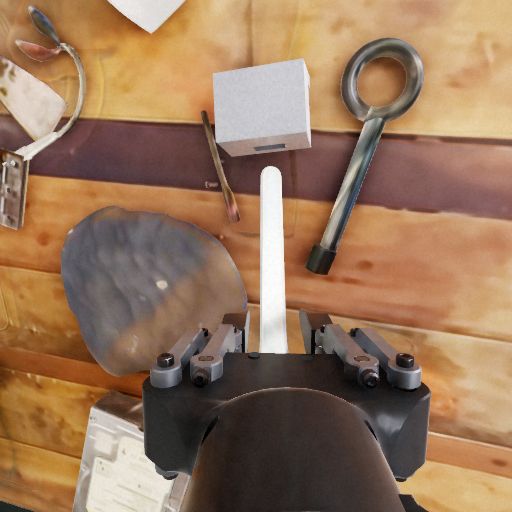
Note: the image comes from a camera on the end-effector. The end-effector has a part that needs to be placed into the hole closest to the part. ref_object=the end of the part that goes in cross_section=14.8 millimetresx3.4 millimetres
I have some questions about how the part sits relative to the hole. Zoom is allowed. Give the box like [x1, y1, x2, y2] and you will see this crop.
[200, 130, 330, 260]
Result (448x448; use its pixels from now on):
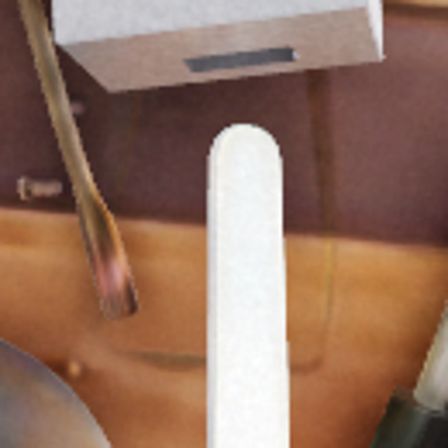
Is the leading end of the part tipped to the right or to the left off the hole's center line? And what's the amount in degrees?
right, 2°
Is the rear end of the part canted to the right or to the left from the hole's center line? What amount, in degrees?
left, 2°
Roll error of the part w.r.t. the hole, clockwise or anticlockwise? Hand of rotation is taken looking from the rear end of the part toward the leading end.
clockwise
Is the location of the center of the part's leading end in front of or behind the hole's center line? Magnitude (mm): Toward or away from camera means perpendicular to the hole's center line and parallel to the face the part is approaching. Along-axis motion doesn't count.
behind, 0.3 mm
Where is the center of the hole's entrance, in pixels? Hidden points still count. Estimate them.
(240, 59)
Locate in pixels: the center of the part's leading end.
(244, 125)
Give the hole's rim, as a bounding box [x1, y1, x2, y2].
[180, 45, 299, 73]
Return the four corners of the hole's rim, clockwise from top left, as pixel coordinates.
(180, 59), (292, 45), (299, 60), (192, 73)
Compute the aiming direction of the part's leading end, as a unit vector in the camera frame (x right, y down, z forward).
[-0.02, -1.00, 0.02]
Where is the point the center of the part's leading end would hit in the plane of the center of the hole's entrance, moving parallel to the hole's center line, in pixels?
(241, 60)
